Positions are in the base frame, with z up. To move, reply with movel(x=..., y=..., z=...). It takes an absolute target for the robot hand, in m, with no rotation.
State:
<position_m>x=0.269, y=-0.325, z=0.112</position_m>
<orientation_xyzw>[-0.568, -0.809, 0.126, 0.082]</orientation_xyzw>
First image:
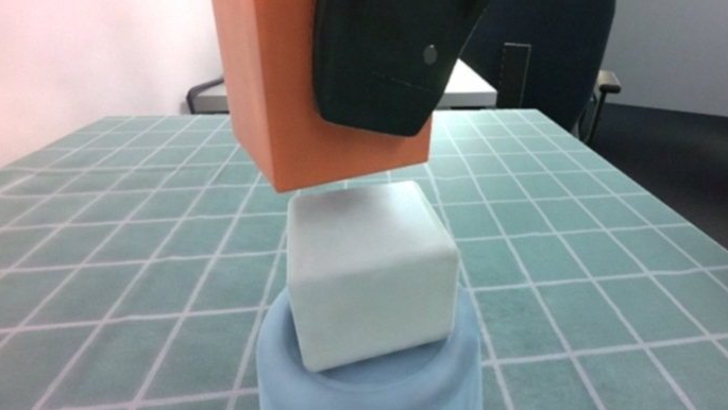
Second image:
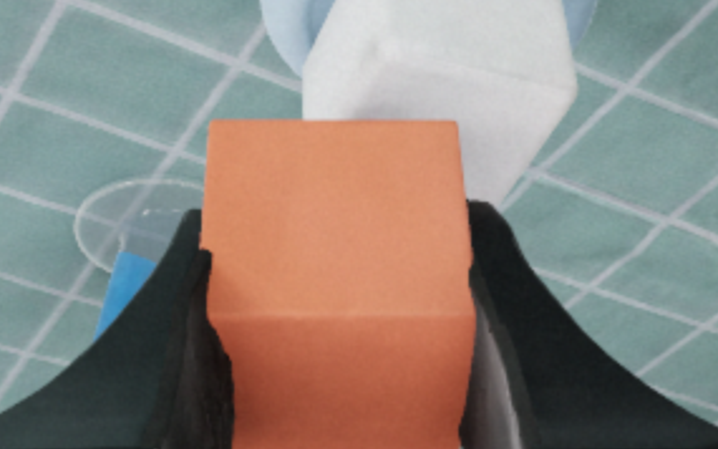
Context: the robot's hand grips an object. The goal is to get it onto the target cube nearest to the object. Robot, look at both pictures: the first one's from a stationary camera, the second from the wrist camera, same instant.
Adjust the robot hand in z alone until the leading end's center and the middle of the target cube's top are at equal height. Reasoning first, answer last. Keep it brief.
Now at x=0.269, y=-0.325, z=0.112
Move by x=0.000, y=0.000, z=-0.011
x: 0.269 + 0.000 = 0.269
y: -0.325 + 0.000 = -0.325
z: 0.112 - 0.011 = 0.101
Answer: movel(x=0.269, y=-0.325, z=0.101)
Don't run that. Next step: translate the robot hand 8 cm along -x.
movel(x=0.189, y=-0.325, z=0.112)
